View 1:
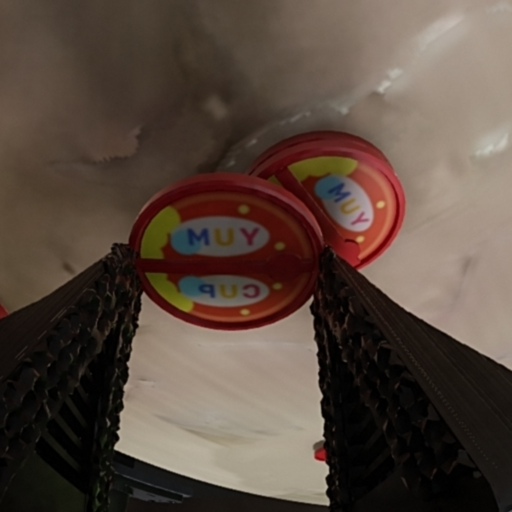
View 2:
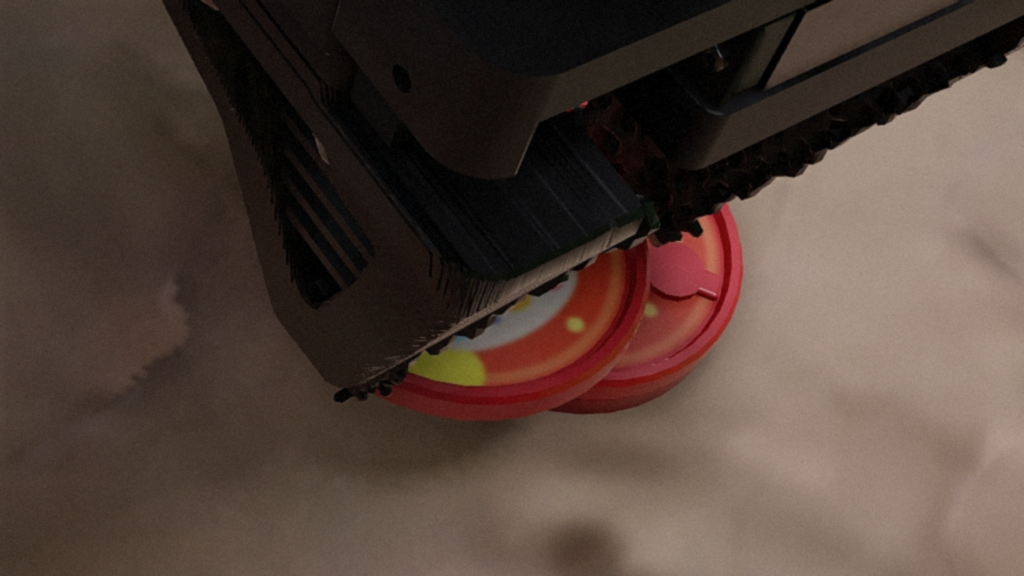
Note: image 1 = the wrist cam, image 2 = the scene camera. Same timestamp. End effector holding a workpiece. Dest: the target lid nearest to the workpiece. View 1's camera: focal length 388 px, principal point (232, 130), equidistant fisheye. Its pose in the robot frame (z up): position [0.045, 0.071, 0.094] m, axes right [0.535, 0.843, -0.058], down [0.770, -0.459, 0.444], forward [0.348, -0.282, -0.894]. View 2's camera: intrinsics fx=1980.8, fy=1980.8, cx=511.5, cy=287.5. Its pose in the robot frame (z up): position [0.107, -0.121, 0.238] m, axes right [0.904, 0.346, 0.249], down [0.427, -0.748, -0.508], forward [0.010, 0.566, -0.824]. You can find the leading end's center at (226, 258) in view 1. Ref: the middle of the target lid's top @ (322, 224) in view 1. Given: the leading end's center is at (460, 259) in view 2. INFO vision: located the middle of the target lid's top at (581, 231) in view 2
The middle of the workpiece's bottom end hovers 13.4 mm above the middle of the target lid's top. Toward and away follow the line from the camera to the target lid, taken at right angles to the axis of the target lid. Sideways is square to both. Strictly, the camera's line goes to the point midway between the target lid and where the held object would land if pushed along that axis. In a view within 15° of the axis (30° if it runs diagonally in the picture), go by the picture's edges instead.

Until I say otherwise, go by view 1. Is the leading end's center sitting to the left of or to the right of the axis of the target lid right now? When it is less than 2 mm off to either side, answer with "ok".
Left

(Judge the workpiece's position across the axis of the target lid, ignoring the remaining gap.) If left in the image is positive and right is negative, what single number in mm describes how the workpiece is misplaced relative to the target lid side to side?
+26.3 mm

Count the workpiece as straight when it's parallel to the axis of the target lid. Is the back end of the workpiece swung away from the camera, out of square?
No
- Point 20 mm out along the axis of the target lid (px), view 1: (332, 276)
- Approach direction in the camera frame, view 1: [0.06, -0.44, 0.89]
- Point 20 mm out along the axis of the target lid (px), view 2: (622, 153)
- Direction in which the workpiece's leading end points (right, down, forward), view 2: [-0.20, 0.58, 0.79]
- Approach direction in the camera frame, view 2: [-0.25, 0.51, 0.82]
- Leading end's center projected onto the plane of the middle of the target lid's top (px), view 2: (438, 310)
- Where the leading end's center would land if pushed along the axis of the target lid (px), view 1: (229, 225)

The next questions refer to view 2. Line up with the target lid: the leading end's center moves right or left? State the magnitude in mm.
13.3 mm right

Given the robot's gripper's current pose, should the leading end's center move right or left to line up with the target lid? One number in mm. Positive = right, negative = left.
13.3
